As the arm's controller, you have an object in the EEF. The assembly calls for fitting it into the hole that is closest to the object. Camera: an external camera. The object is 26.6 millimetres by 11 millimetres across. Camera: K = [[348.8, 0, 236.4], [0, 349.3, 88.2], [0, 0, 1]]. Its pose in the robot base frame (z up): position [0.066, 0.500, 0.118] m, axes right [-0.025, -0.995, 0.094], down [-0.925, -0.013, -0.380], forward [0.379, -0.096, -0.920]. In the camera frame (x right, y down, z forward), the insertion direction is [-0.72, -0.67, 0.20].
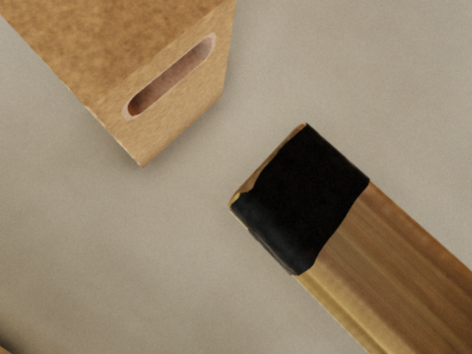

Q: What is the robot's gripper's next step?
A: Roll the object 10° counterclockwise, as seen from its rear end. Shift the object 0.10 cm down in the image and 0.40 cm farther from the camera. Then push it straight in.
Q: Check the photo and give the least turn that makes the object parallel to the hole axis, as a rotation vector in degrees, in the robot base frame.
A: [1, -1, 0]
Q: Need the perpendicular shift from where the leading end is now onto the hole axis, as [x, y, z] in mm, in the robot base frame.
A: [0.0, 0.0, -4.2]
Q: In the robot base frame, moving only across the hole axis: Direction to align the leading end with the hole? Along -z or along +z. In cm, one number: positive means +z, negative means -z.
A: -0.42
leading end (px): (265, 160)
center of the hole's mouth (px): (172, 76)
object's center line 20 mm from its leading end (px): (335, 227)
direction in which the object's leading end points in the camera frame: [-0.72, -0.66, 0.22]
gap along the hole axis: 3.08 cm
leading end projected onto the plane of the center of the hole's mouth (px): (171, 69)
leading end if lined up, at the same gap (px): (262, 163)
